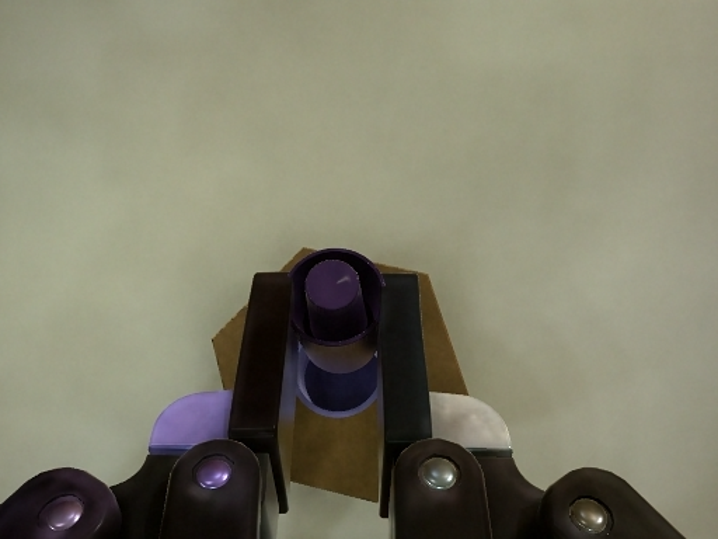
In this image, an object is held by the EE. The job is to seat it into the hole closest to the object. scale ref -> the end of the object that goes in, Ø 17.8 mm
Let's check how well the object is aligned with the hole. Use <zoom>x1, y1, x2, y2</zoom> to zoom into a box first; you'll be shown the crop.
<zoom>230, 260, 430, 460</zoom>
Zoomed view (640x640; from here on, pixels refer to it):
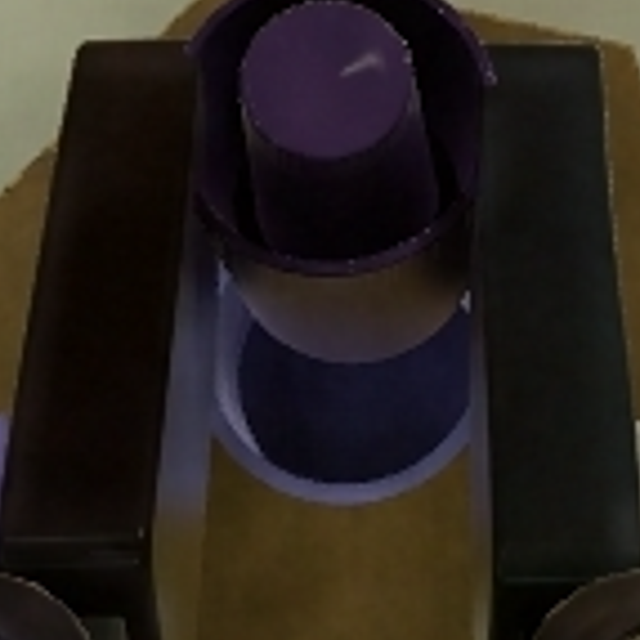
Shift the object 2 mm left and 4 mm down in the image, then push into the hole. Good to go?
Not yet. Swing the object's rear end 7.7° down in the image, pivoting on its leading end. Then make that move, and slide it straight in.
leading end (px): (354, 246)
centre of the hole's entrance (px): (344, 345)
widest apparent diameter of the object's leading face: 247 px
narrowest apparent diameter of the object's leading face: 233 px
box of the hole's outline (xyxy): [209, 211, 481, 484]
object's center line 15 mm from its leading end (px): (340, 164)
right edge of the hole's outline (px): (481, 344)
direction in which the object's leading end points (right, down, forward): [0.03, 0.40, 0.92]
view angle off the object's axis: 18.6°
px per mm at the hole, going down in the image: 14.4
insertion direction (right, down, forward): [0.05, 0.27, 0.96]
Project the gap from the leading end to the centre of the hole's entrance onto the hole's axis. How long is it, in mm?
Unclear when looking along the axis: roughly 1 to 18 mm. A side view would settle it.
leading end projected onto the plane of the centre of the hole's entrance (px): (369, 284)
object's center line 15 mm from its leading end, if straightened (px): (335, 198)
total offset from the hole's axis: 5 mm
